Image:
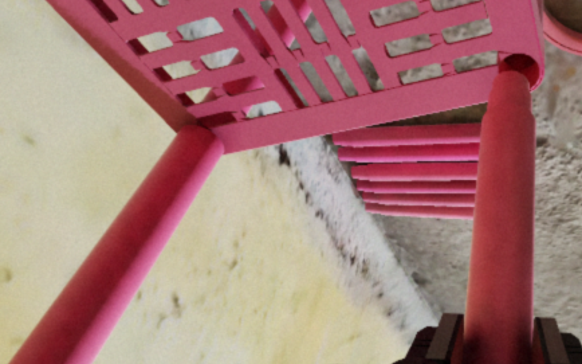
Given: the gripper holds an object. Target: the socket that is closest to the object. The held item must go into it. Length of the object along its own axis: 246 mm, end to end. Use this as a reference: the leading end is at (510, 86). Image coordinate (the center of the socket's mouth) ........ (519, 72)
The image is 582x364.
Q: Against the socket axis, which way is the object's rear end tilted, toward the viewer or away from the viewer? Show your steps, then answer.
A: If it were straight, the object would be seen about 32° from end-on
It's seen about 41° from end-on
Its rear end leans 41 - 32 = 9° away from the viewer, so its leading end points toward the viewer
Answer: Away
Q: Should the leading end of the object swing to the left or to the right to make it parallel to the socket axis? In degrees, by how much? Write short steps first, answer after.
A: Leading end at (510, 86)
50 mm back along its center line: (506, 168)
If it were straight, that would be at (505, 155)
The difference has a component of 1.9 px to the right
At about 2.36 px/mm, that's 1.9 / 2.36 = 0.8 mm
Its rear end leans asin(0.8 / 50) = 1° that way, so its leading end points to the left
Answer: Right, 1°
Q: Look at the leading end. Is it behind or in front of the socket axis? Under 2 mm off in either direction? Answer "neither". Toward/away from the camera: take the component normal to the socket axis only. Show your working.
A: Leading end at (510, 86), socket at (519, 72)
Gap along the axis ≈ 20.1 mm
Pushed straight in, it lands at (512, 63)
Its miss has a component of 9.0 px toward the viewer
Scale that way ≈ 1.84 px/mm
Offset = 9.0 / 1.84 = 4.9 mm
Answer: In front
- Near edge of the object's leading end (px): (511, 70)
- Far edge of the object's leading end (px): (509, 101)
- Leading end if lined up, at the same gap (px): (517, 95)
